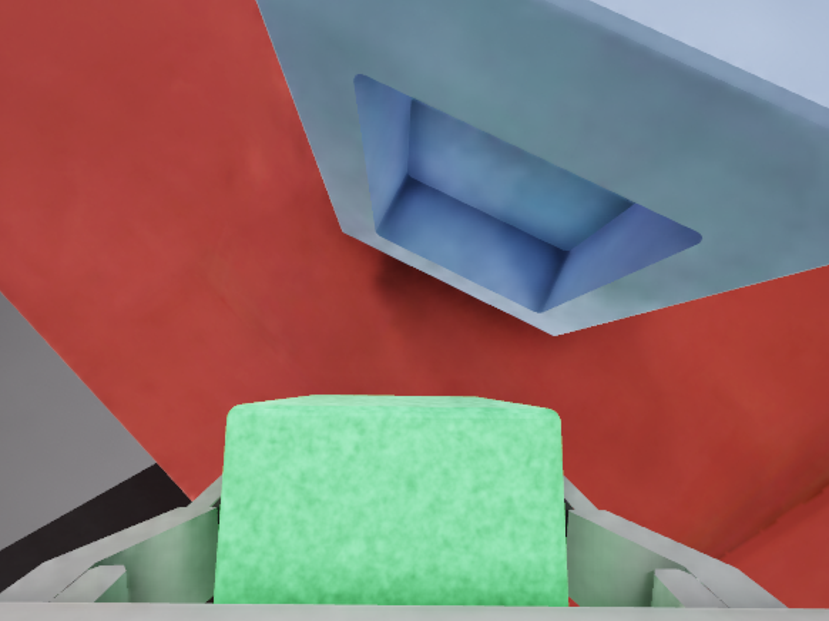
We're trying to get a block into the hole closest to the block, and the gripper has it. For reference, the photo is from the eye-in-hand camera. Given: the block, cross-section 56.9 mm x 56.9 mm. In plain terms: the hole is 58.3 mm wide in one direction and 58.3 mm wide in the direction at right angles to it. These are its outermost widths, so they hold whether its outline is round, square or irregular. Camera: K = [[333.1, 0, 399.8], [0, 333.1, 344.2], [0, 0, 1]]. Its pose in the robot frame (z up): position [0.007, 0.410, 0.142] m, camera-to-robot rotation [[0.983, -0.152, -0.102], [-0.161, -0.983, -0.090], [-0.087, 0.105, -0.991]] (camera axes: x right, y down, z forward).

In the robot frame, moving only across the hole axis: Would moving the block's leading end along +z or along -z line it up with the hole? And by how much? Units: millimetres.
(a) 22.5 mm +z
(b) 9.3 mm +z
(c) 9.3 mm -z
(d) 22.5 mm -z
b

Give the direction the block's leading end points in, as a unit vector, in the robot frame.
[0.15, 0.96, -0.22]

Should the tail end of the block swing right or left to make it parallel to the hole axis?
left

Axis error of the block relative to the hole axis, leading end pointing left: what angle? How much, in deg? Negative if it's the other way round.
26

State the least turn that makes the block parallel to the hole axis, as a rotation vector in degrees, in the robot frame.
[-2, -5, -25]

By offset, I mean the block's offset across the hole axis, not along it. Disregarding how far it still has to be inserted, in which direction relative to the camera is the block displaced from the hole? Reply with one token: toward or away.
away

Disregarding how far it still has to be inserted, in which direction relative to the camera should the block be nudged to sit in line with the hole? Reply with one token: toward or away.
toward

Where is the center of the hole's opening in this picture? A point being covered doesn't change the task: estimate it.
(479, 235)

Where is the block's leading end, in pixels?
(395, 399)

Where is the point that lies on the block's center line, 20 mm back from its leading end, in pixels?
(394, 482)

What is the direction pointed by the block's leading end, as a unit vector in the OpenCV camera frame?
[0.01, -0.99, 0.12]

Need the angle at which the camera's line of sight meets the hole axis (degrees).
63

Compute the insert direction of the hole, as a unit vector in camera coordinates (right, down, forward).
[0.45, -0.89, 0.09]

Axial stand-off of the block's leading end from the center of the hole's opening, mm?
43.2 mm

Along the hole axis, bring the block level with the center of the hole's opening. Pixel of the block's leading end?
(469, 250)

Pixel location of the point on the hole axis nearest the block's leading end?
(396, 402)
